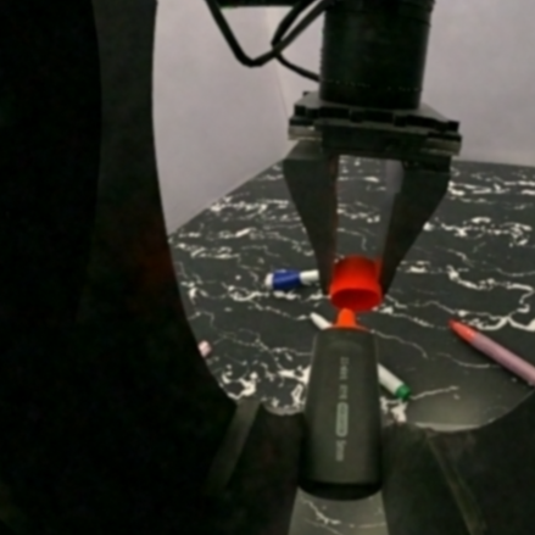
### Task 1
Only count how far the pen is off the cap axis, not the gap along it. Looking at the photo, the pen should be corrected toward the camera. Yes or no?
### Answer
Yes
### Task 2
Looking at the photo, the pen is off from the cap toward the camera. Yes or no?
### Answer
No
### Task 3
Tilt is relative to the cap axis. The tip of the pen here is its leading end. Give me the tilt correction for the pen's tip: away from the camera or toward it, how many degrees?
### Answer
Toward the camera, 10°
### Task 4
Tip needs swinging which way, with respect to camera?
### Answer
Toward the camera.
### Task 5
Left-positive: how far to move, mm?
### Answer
-4 mm
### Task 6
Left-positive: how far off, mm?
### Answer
4 mm
